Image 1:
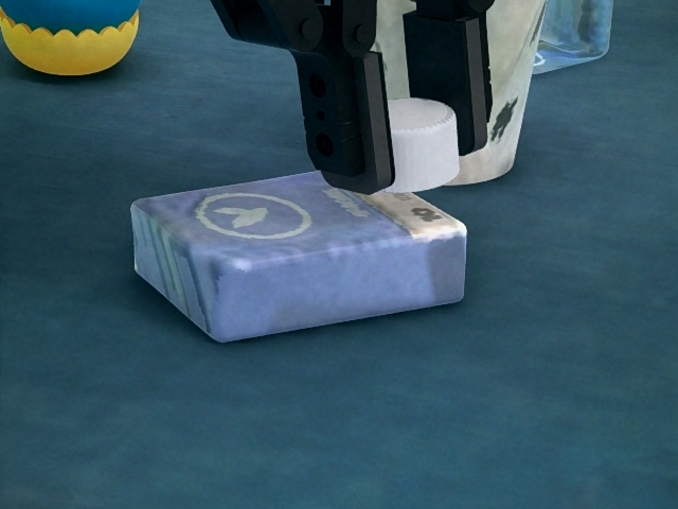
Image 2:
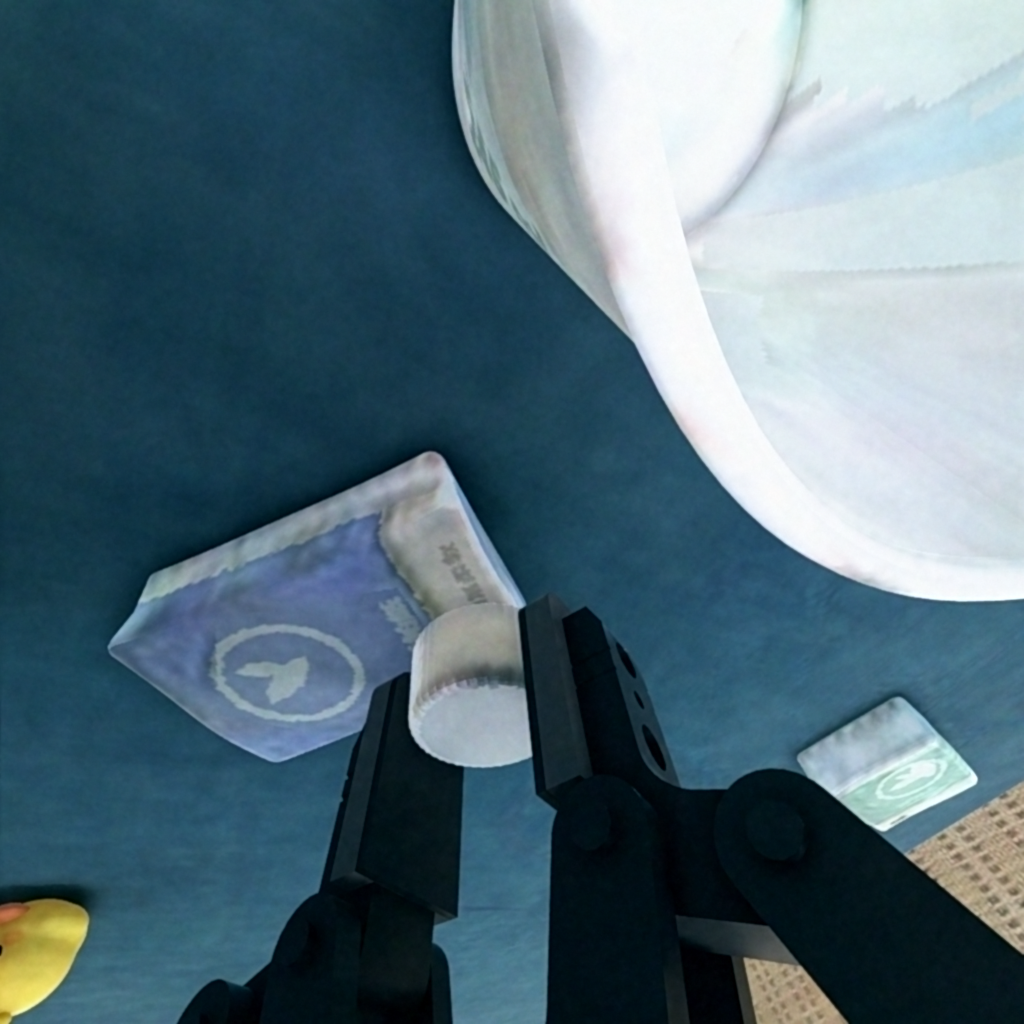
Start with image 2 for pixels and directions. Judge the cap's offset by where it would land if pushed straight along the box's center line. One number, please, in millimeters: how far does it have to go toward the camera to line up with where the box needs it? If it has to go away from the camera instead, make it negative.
-6.9 mm
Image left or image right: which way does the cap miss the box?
Image right
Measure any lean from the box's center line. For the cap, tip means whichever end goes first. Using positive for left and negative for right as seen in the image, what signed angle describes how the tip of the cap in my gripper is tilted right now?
-6°
